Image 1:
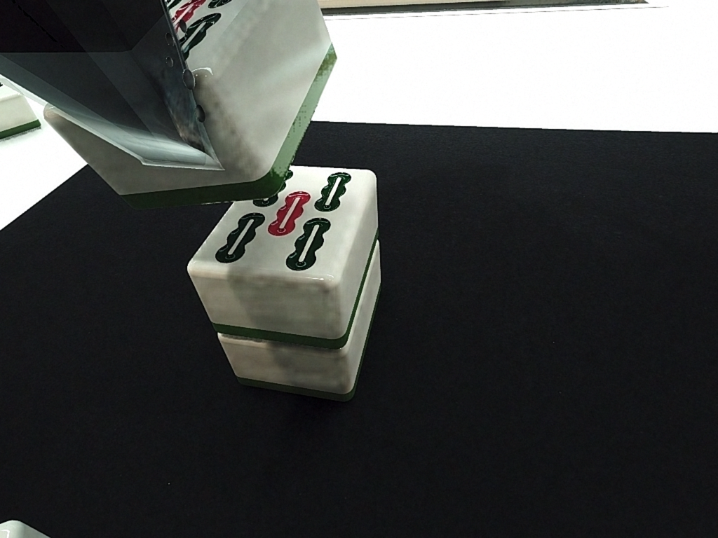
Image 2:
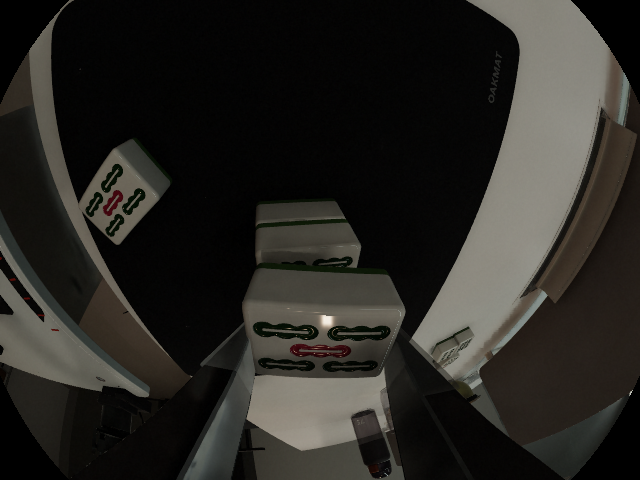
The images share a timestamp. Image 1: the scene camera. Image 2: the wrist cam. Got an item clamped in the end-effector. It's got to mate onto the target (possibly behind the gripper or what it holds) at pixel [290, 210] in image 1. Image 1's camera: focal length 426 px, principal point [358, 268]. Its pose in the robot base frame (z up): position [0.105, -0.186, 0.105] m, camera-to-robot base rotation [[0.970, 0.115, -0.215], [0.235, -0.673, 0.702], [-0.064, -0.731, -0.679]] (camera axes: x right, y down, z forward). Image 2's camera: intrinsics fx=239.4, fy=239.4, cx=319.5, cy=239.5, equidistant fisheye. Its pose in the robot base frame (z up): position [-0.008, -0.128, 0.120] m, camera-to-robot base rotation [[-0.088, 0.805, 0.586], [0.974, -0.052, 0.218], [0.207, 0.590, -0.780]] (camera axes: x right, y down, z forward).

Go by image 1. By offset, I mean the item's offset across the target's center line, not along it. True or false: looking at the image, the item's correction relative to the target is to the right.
True
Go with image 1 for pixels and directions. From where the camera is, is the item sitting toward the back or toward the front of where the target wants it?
back
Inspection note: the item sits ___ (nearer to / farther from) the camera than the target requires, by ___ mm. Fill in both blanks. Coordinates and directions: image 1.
Farther from, 3 mm
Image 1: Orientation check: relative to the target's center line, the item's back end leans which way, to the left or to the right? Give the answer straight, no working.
left
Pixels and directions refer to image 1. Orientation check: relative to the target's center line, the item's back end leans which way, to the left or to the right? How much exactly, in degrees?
left, 15.8 deg
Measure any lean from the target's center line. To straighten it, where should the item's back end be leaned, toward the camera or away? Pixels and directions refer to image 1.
It should be leaned away from the camera.
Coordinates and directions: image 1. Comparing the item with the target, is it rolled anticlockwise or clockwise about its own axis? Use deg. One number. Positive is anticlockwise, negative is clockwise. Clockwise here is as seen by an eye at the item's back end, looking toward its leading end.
-0.8
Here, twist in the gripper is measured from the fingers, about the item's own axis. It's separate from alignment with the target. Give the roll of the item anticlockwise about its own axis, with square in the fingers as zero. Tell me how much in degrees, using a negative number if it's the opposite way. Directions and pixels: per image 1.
-0.2
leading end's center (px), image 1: [243, 129]
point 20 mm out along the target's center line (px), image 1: [272, 129]
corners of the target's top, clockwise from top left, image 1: [262, 160], [377, 168], [330, 284], [179, 264]
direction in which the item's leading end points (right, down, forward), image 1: [0.30, 0.59, 0.75]
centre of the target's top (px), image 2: [309, 278]
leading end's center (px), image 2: [319, 304]
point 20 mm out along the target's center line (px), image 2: [319, 315]
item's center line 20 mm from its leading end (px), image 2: [321, 346]
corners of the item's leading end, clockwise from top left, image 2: [256, 260], [388, 267], [370, 335], [261, 331]
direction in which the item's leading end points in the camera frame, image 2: [-0.02, -0.41, 0.91]
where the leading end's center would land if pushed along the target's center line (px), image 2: [310, 267]
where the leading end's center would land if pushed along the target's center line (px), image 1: [263, 209]
